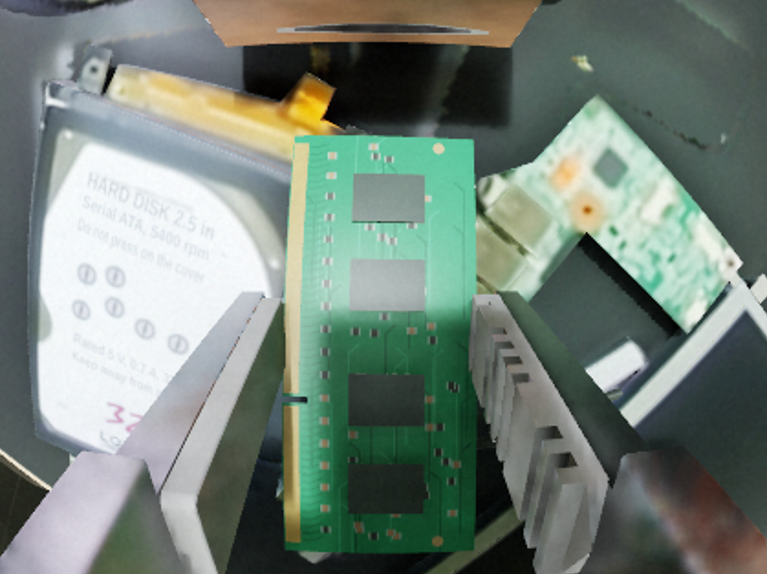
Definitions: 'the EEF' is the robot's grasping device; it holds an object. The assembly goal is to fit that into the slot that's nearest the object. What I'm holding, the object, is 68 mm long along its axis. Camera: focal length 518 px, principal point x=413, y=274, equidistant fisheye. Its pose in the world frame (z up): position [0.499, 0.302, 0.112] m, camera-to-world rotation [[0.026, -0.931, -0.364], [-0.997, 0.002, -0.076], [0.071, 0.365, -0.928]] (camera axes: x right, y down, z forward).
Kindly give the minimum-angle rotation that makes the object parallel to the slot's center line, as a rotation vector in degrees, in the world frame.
[0, -12, 1]
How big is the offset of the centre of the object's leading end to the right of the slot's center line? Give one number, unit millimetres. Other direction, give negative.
+0.4
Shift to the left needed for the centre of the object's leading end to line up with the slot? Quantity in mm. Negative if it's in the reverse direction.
+0.4
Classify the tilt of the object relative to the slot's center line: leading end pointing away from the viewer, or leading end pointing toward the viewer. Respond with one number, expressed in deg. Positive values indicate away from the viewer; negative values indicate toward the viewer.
+12
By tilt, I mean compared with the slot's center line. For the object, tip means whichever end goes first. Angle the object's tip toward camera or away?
toward
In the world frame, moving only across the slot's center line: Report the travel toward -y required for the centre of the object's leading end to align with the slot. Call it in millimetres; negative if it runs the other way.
-0.4
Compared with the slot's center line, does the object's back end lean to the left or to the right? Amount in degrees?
1° left
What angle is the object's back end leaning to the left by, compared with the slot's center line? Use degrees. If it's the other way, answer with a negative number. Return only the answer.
+1
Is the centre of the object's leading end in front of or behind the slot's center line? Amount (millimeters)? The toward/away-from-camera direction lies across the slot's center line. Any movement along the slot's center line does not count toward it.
0.4 mm behind
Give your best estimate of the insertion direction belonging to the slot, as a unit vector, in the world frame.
[0.95, 0.00, -0.32]
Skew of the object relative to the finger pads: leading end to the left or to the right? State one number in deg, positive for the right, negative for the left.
+1
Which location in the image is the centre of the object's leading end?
x=384, y=137
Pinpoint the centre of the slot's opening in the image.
x=383, y=28
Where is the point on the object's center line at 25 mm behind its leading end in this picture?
x=380, y=285
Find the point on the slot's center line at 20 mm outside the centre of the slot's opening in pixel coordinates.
x=381, y=137
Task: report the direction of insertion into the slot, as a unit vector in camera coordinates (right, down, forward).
[0.00, -1.00, -0.05]
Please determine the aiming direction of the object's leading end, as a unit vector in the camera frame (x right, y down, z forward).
[0.01, -0.99, 0.16]
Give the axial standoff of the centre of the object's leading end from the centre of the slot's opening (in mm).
19.9
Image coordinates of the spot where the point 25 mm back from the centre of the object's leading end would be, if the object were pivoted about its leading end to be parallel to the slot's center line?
x=383, y=287
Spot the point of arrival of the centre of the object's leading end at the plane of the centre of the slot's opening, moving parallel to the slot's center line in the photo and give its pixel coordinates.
x=385, y=29
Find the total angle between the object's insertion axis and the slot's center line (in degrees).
12
